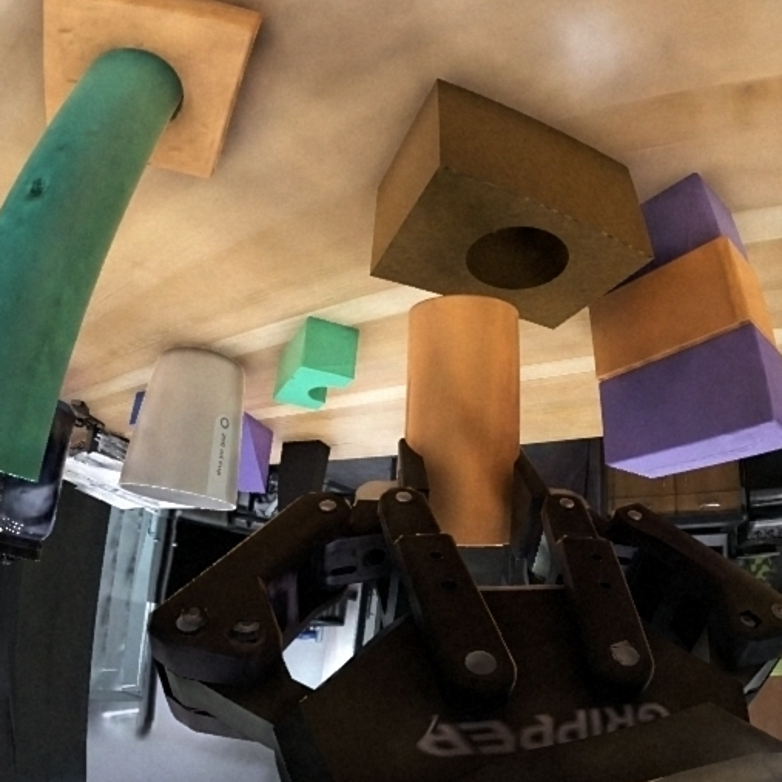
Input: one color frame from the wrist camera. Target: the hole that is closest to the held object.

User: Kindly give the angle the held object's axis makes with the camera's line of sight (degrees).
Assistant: 71°
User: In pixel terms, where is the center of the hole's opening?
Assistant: [517, 260]
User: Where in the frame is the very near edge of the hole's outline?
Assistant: [517, 226]
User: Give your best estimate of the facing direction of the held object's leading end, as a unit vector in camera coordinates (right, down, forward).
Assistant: [0.06, -0.99, 0.13]
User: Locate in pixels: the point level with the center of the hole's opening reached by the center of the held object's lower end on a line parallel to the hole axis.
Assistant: [462, 255]
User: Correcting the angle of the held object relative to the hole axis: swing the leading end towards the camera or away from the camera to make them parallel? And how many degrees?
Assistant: away, 12°
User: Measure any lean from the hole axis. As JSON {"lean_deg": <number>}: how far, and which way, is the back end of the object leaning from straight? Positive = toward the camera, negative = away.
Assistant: {"lean_deg": -12}
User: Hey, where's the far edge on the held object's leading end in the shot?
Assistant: [466, 330]
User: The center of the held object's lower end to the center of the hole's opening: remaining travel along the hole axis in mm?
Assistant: 25.2 mm
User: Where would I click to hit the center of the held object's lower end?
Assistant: [463, 313]
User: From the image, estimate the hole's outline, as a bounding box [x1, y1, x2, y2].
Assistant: [465, 226, 568, 289]
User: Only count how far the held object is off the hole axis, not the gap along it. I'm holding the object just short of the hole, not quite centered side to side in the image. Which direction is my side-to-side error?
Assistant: Leftward.
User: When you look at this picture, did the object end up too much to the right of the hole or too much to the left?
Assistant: left
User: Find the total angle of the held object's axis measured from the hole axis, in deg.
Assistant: 12°
